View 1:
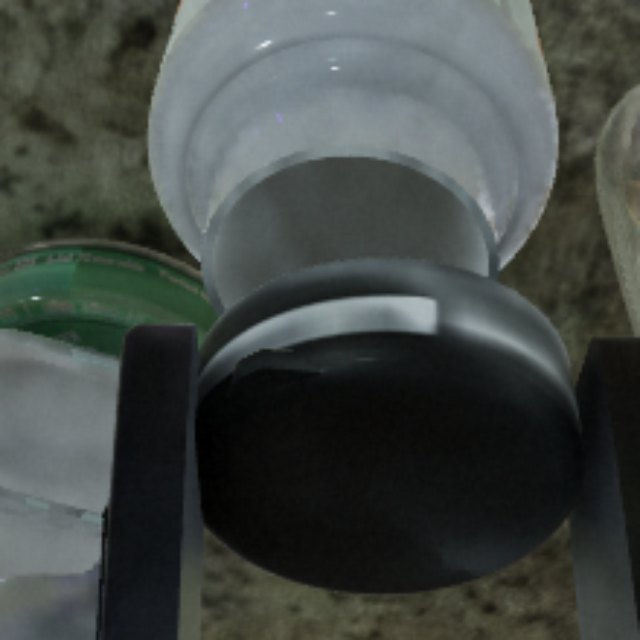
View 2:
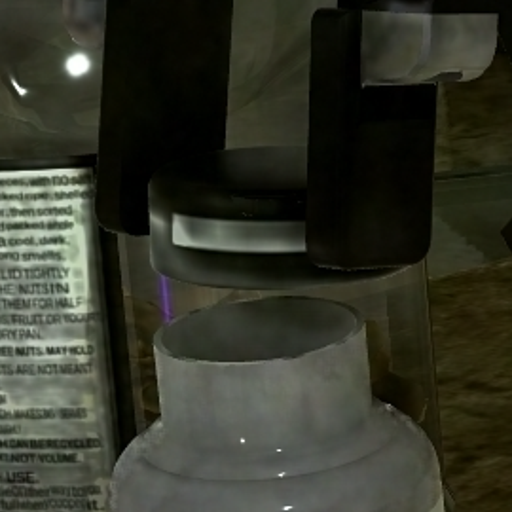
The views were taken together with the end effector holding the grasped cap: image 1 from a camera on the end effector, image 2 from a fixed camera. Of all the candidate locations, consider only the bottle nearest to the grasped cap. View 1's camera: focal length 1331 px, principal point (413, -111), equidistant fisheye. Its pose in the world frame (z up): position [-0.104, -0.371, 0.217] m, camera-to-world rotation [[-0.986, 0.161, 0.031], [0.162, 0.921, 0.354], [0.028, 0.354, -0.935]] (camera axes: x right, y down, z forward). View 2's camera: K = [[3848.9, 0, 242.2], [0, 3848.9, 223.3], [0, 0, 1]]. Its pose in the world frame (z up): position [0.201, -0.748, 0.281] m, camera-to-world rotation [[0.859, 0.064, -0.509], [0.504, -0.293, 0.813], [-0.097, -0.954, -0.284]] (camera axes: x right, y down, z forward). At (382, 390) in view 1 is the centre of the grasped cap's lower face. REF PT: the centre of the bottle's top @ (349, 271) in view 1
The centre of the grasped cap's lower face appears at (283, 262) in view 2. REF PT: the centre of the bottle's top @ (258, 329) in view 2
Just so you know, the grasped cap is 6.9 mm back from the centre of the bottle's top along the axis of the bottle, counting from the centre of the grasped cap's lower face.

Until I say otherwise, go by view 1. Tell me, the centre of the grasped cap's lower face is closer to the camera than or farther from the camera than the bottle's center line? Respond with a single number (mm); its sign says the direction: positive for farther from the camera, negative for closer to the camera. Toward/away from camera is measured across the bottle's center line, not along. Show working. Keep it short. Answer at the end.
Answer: View 1: leading end at (382, 390), bottle at (349, 271)
View 2: leading end at (283, 262), bottle at (258, 329)
Let g be the gap along the axis, d the offset away from view 1's camera, and s the offset to the right in view 1
s ≈ 3.5 mm
In view 1 it looks 12.7 mm out along the axis: 0.6 g + 0.8 d - 0.02 s = 12.7
In view 2 it looks 9.7 mm out along the axis: 0.95 g + 0.23 d + 0.21 s = 9.7
Solving: g = 6.8 mm, d = 10.9 mm
Answer: 10.9
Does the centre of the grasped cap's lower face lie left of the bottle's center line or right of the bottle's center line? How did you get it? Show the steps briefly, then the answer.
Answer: Leading end at (382, 390), bottle at (349, 271)
Gap along the axis ≈ 6.9 mm
Pushed straight on, it lands at (381, 348)
Its miss has a component of 32.2 px right
Scale that way ≈ 9.29 px/mm
Offset = 32.2 / 9.29 = 3.5 mm
Answer: Right
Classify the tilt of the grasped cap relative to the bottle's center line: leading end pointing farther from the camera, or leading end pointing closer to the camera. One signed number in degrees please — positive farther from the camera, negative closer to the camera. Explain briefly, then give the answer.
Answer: Leading end at (382, 390)
10 mm back along its center line: (383, 462)
If it were straight, that would be at (383, 455)
The difference has a component of 7.5 px farther from the camera
At about 6.83 px/mm, that's 7.5 / 6.83 = 1.1 mm
Its rear end leans asin(1.1 / 10) = 6° that way, so its leading end points closer to the camera
Answer: -6
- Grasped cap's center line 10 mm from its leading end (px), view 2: (282, 197)
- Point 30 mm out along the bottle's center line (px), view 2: (239, 135)
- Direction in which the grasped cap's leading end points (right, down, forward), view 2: [0.03, 0.98, 0.20]
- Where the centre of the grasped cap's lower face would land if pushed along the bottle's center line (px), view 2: (288, 305)
